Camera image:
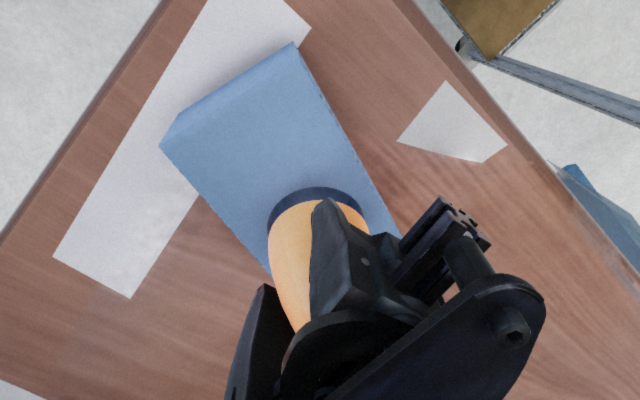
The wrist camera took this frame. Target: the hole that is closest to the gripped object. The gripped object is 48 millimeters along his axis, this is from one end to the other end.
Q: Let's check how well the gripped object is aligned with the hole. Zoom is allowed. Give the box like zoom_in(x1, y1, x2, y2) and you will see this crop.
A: zoom_in(180, 110, 400, 330)
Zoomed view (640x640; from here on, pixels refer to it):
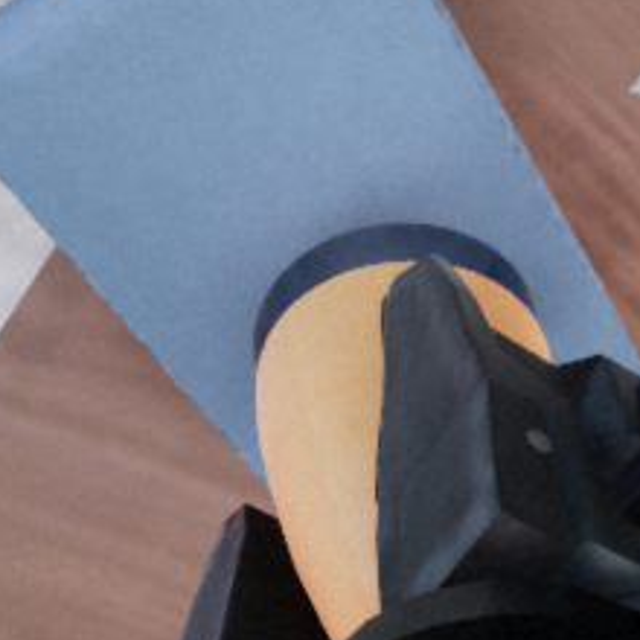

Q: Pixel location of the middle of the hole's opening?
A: [396, 346]

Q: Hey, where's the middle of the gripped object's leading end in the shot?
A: [403, 379]

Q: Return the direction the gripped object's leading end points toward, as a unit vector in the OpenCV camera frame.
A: [-0.10, -0.51, 0.86]

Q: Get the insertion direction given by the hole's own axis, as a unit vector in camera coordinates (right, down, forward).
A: [-0.12, -0.49, 0.86]

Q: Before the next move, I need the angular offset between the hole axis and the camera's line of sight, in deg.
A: 34.6 degrees

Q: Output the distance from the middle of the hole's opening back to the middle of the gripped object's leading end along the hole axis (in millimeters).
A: 12.7 mm

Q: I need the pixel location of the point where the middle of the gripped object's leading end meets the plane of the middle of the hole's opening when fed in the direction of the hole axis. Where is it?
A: [392, 323]

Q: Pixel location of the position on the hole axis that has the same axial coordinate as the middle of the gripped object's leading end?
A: [408, 402]

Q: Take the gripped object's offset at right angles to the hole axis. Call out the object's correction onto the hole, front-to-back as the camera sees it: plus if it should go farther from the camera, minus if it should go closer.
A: +3.7 mm

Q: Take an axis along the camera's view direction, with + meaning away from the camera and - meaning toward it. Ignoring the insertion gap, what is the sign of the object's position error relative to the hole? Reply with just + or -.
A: -

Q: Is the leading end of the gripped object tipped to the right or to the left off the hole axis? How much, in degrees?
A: right, 1.2 degrees
